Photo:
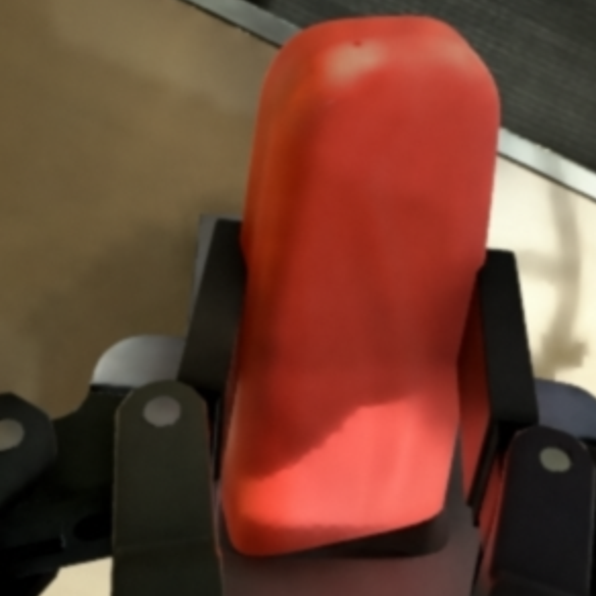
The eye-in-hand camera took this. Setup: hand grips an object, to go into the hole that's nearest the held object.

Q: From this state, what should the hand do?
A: Twist the object 13° clockwise, as seen from its rear end. Then slide it straight in.
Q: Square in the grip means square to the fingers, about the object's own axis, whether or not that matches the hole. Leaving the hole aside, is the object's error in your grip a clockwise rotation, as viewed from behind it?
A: No
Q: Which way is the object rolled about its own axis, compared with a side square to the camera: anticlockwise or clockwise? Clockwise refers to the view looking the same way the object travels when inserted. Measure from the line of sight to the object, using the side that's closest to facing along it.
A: anticlockwise
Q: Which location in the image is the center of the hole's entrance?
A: (332, 506)
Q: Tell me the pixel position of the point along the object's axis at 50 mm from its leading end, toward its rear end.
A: (354, 313)
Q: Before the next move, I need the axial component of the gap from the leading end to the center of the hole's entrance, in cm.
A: 0.28 cm
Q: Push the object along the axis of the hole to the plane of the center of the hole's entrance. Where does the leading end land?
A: (332, 507)
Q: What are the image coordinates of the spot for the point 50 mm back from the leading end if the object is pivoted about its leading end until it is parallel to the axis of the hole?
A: (359, 312)
